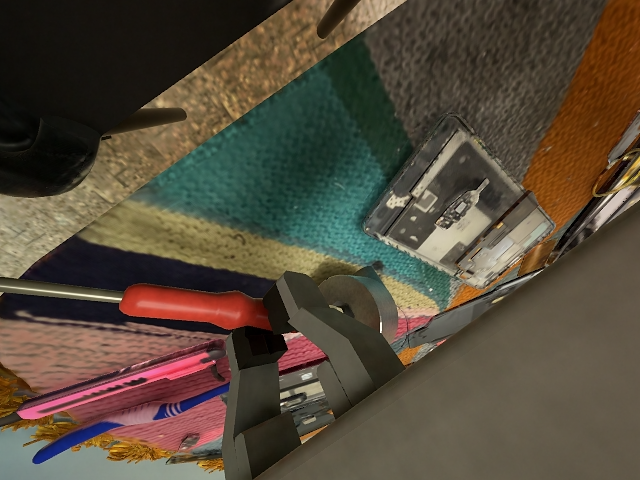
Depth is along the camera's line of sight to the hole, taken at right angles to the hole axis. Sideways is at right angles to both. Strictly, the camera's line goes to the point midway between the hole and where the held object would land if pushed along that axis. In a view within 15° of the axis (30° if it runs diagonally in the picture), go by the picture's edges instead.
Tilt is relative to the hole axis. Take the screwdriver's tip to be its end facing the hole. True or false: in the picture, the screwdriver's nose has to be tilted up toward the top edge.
True
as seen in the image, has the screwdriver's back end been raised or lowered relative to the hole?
it's been raised.
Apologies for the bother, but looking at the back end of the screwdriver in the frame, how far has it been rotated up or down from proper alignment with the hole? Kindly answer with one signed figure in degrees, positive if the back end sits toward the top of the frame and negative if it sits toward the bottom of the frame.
+10°
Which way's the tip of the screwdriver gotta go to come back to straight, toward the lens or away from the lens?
Away
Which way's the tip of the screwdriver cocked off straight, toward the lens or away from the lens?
Toward
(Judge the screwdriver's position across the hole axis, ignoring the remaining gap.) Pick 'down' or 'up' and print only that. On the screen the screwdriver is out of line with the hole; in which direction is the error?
down
